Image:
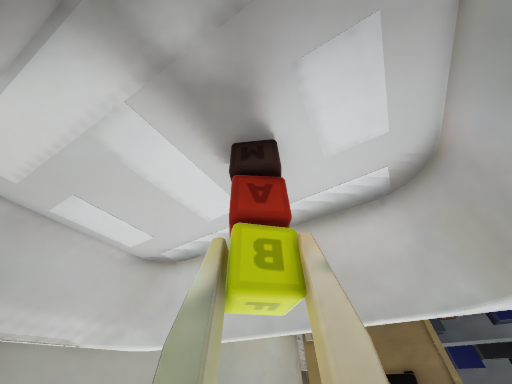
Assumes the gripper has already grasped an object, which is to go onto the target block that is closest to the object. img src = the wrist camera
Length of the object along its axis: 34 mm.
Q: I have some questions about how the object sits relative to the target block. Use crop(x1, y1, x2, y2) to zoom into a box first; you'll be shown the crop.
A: crop(190, 170, 340, 320)
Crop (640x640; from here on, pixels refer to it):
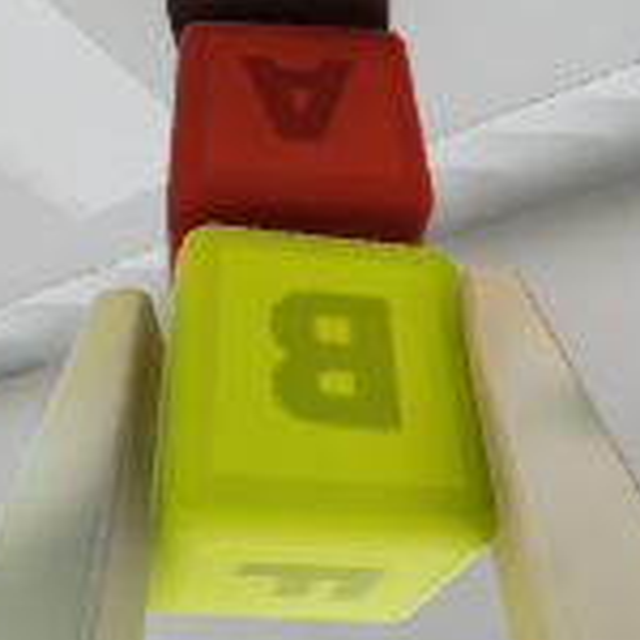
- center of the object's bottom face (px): (297, 299)
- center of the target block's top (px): (293, 278)
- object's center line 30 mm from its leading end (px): (303, 540)
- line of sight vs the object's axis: 59.2°
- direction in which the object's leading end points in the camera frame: [-0.01, -0.72, 0.70]
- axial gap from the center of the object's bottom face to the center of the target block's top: 0.003 m
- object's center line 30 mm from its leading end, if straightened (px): (309, 541)

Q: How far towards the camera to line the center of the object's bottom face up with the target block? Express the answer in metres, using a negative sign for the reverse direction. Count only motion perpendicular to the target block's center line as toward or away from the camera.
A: +0.001

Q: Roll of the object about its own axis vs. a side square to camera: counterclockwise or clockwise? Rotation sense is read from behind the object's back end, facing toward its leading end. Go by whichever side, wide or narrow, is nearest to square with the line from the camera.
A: clockwise

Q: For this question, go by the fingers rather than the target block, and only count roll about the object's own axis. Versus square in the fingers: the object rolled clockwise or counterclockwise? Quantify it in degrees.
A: clockwise, 15.7°

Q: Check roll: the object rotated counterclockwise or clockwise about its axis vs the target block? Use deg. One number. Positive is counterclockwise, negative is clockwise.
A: -6.4

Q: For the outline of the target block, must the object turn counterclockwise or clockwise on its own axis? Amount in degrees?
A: counterclockwise, 6.4°

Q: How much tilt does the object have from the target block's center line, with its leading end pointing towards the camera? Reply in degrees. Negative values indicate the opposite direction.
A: -1.0
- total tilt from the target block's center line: 1.5°
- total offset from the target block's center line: 0.001 m
